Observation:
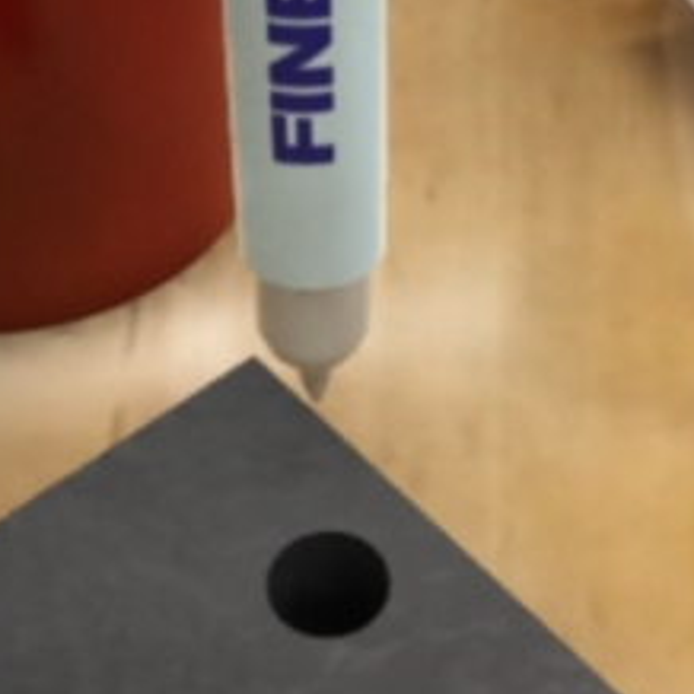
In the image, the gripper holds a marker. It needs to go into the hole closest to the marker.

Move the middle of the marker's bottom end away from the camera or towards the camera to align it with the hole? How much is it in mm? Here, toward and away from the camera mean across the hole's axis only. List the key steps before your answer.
Leading end at (316, 399), hole at (328, 583)
Gap along the axis ≈ 27.1 mm
Pushed straight in, it lands at (324, 586)
Its miss has a component of 2.4 px towards the camera
Scale that way ≈ 9.64 px/mm
Offset = 2.4 / 9.64 = 0.2 mm
Answer: 0.2 mm away
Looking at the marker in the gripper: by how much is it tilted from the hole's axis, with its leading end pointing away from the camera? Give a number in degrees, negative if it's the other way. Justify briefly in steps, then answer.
If it were straight, the marker would be seen about 38° from end-on
It's seen about 48° from end-on
Its rear end leans 48 - 38 = 10° away from the camera, so its leading end points towards the camera
Answer: -10
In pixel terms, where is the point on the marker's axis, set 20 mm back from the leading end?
(310, 184)
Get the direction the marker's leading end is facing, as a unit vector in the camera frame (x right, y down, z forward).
[-0.02, 0.78, 0.62]
